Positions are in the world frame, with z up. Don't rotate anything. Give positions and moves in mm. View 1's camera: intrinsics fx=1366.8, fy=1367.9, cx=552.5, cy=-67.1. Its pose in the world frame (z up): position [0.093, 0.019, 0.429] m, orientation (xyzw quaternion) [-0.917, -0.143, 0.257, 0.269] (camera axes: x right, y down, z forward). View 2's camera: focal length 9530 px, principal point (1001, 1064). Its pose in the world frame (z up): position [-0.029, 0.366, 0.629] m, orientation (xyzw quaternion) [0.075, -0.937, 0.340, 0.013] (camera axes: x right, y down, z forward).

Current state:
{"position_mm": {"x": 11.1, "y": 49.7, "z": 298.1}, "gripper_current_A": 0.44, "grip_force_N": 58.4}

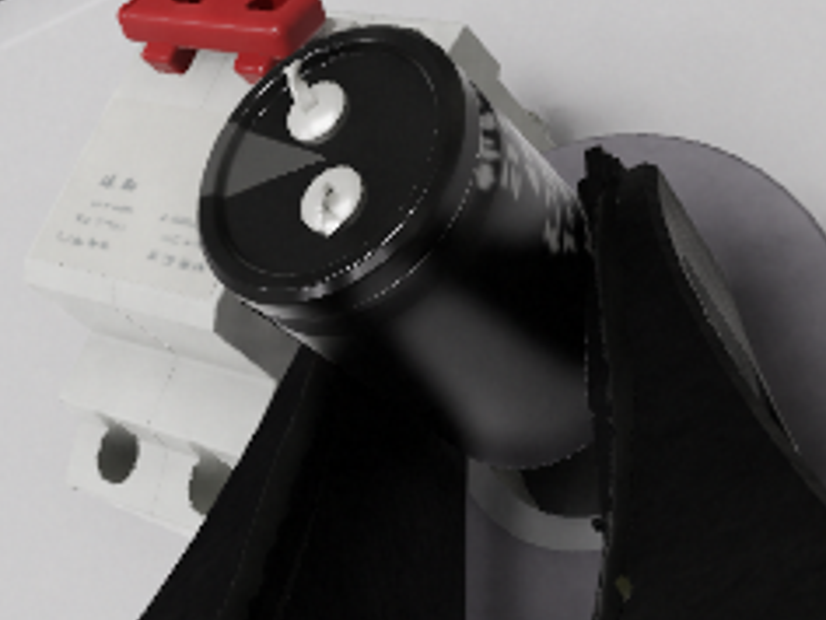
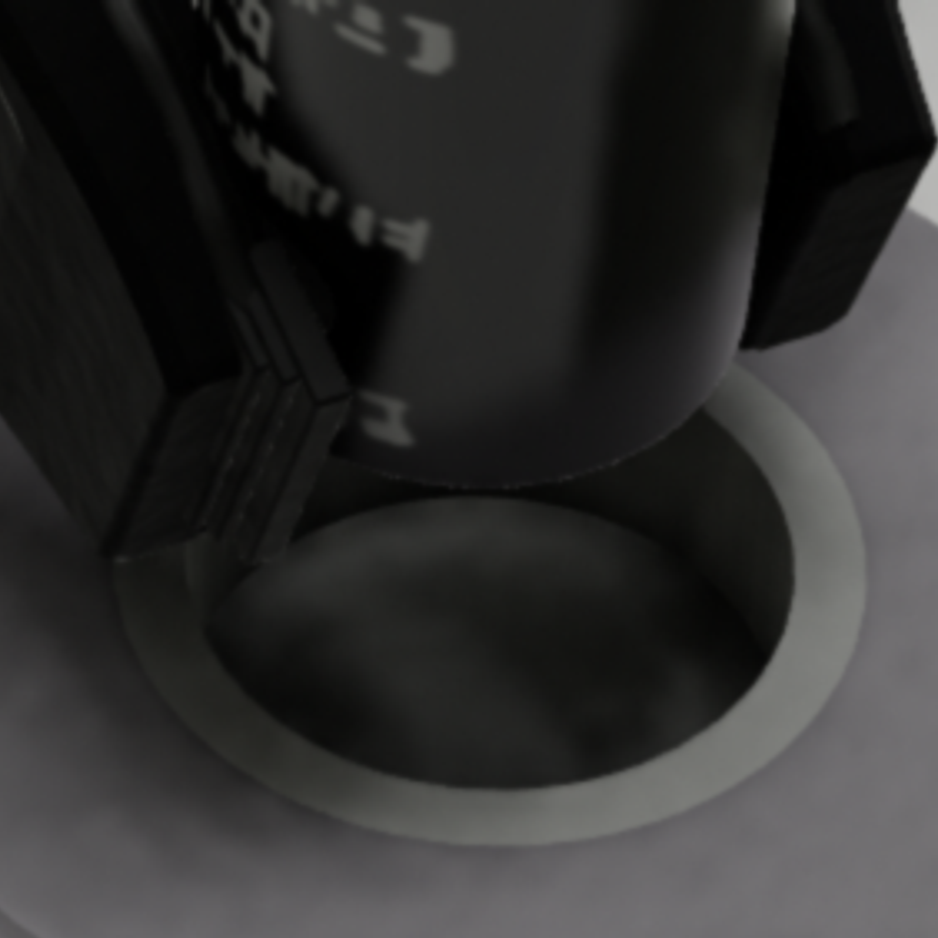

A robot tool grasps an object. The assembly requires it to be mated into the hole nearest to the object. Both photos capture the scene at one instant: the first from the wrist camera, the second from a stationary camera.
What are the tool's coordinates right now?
{"x": 11.1, "y": 49.7, "z": 298.1}

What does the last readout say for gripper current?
0.44 A

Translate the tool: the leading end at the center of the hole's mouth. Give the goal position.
{"x": 8.8, "y": 50.5, "z": 279.9}
